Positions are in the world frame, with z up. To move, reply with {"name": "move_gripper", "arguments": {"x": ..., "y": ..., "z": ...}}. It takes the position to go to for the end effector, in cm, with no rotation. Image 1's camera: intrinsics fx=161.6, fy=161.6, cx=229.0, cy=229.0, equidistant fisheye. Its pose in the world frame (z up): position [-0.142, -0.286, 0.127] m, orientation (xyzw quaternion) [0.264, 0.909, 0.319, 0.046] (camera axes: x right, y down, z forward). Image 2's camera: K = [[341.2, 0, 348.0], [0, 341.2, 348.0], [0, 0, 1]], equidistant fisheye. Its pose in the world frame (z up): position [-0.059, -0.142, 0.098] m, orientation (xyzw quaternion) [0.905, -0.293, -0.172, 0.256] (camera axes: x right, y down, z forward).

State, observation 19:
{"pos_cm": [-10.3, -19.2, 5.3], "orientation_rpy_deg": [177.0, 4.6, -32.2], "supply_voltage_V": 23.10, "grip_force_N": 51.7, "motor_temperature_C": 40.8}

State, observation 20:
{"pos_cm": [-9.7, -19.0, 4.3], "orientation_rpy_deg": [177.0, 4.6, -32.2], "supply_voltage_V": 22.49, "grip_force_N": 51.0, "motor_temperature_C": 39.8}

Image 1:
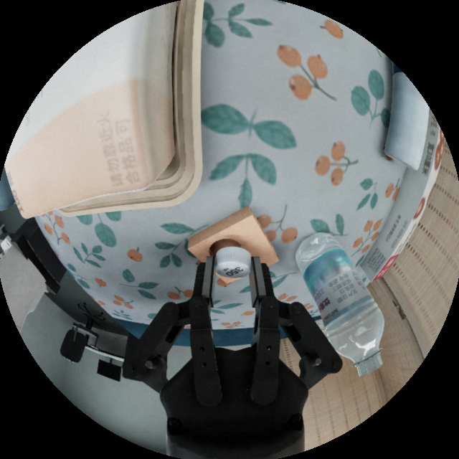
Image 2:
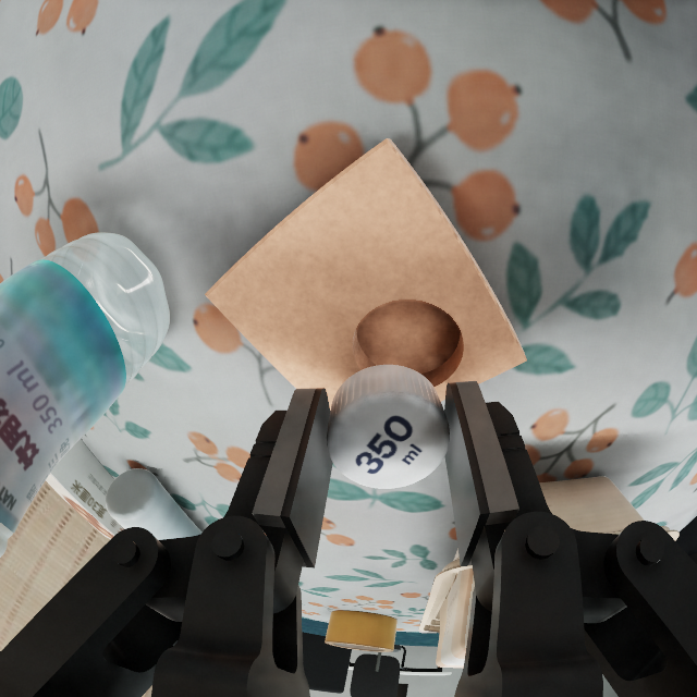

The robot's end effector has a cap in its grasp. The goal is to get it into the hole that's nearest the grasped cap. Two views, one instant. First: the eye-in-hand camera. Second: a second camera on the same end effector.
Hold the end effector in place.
{"name": "move_gripper", "arguments": {"x": -9.7, "y": -19.0, "z": 4.3}}
